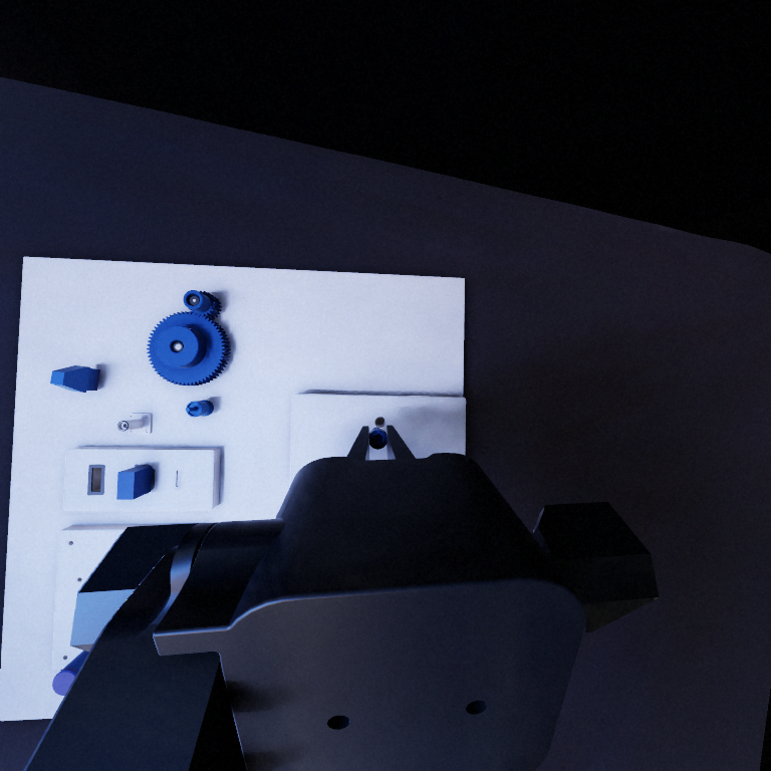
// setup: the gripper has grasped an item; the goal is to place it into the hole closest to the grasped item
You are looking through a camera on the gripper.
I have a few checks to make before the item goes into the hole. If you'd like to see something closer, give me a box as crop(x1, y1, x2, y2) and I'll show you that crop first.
crop(330, 390, 440, 500)
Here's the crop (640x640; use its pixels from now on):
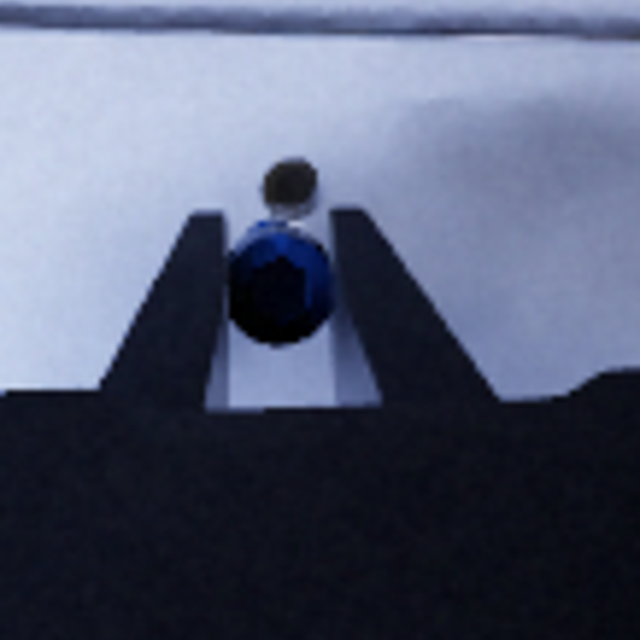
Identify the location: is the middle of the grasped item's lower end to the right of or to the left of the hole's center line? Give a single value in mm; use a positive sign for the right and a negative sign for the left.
-3.7
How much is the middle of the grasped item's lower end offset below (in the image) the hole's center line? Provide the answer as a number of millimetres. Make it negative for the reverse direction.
+4.5
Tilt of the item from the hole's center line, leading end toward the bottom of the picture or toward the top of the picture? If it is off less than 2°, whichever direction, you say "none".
none
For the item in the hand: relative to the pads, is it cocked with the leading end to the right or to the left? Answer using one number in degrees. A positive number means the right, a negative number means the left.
0
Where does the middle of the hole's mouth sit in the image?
(292, 189)
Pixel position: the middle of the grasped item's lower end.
(271, 248)
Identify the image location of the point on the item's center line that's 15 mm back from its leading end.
(275, 269)
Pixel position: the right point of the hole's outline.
(323, 189)
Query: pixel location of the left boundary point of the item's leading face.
(239, 248)
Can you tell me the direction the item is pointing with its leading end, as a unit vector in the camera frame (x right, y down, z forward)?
[-0.07, 0.02, 1.00]
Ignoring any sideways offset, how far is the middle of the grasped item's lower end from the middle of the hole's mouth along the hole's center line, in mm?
Unclear from nearly end-on: about 19 to 42 mm. A side view would settle it.
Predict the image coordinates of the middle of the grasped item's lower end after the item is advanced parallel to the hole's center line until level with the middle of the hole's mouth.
(266, 220)
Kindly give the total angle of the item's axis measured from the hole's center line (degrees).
1°
